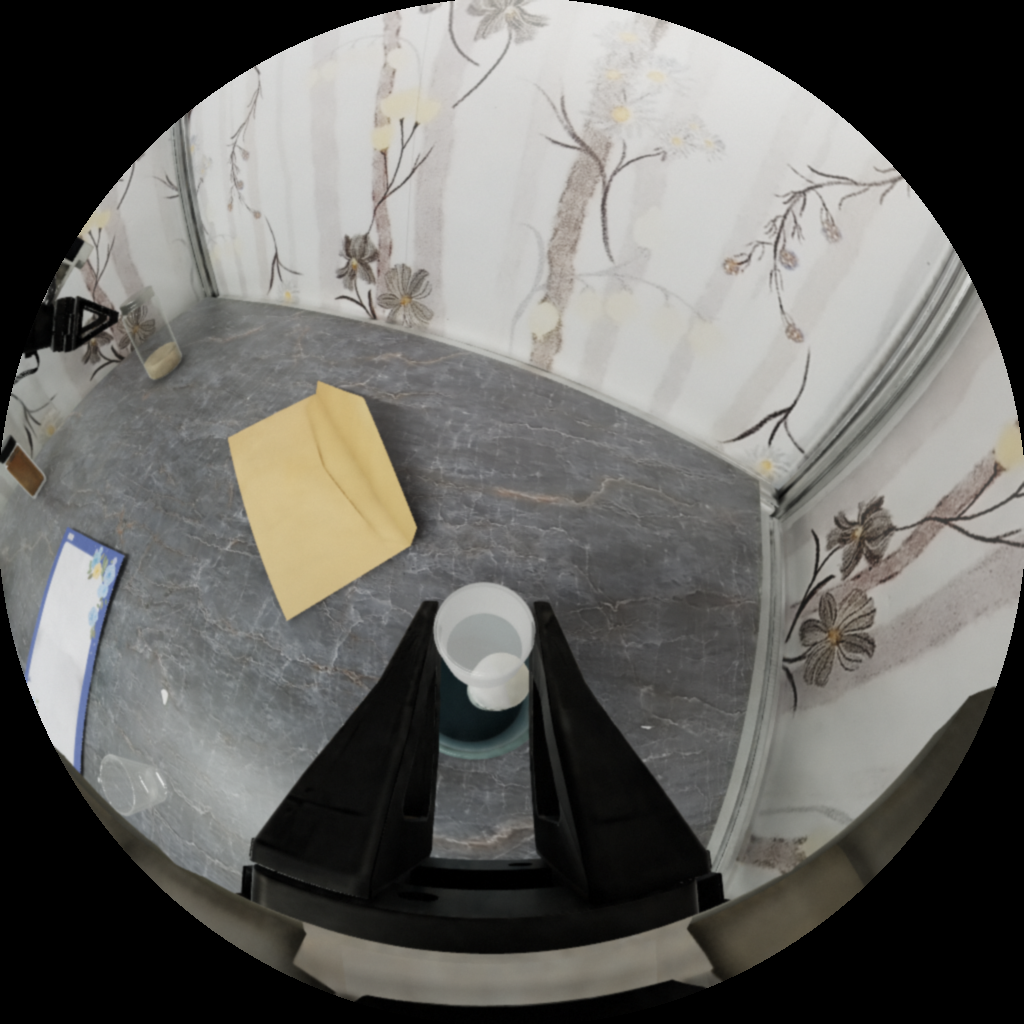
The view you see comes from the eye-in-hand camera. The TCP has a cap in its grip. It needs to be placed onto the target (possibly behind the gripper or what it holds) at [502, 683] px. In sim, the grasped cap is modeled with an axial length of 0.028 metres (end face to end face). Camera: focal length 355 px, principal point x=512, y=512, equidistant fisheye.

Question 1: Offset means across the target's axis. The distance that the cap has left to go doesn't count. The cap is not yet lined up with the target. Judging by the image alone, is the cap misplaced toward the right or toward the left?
Toward the left
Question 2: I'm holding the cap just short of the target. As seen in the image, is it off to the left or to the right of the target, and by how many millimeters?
To the left, 9.0 mm
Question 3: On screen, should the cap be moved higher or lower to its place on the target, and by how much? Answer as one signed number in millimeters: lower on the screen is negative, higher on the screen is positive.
-8.6 mm
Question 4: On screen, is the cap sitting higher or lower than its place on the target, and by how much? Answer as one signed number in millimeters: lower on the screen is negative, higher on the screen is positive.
+8.6 mm
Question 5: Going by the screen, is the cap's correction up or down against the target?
The correction is down on the screen.
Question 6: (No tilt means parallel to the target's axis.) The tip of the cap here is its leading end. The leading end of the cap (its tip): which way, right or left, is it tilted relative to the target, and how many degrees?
Right, 3.7°
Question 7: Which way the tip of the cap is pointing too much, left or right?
It points too much to the right.
